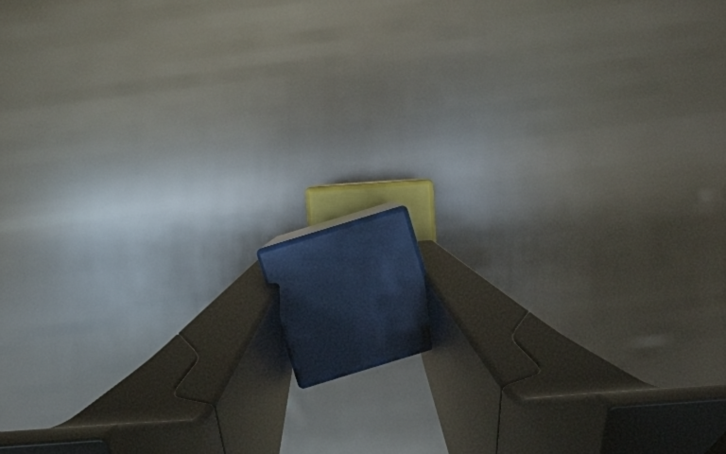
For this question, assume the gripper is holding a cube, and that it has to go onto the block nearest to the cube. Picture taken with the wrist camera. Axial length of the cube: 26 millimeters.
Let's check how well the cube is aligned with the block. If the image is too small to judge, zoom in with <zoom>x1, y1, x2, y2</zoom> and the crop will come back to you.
<zoom>190, 60, 490, 360</zoom>
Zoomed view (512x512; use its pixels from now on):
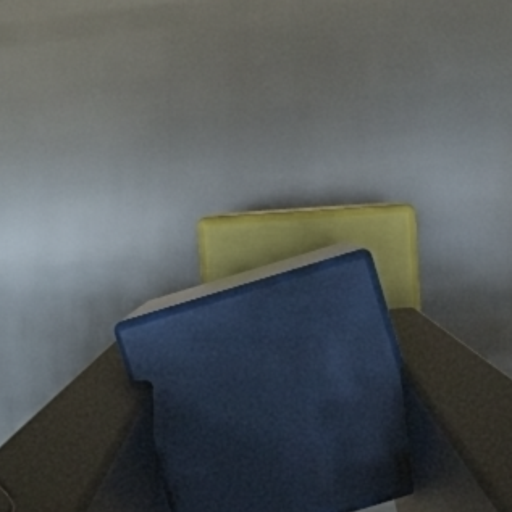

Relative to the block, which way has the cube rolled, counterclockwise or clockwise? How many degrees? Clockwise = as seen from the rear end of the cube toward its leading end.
Counterclockwise, 13°

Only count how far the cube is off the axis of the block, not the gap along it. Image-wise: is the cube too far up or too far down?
Too far down

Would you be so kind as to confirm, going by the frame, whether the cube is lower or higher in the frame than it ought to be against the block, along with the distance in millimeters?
Lower, 5 mm

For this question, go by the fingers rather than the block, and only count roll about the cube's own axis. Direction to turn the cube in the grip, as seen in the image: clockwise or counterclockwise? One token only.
clockwise

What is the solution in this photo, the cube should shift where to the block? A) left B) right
B

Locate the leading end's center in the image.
[276, 368]

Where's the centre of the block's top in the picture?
[313, 319]

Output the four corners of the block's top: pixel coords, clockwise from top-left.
[195, 216], [416, 202], [428, 419], [211, 434]

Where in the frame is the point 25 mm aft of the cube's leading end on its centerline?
[277, 405]

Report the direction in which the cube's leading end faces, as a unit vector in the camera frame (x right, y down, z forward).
[-0.02, -0.07, 1.00]

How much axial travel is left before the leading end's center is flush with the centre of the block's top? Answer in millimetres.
Hard to tell when looking along the axis: about 0 to 12 mm. A side view would help.

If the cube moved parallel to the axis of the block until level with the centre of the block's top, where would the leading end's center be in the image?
[276, 358]

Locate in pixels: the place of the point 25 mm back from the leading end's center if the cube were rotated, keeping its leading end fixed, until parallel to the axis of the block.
[275, 408]
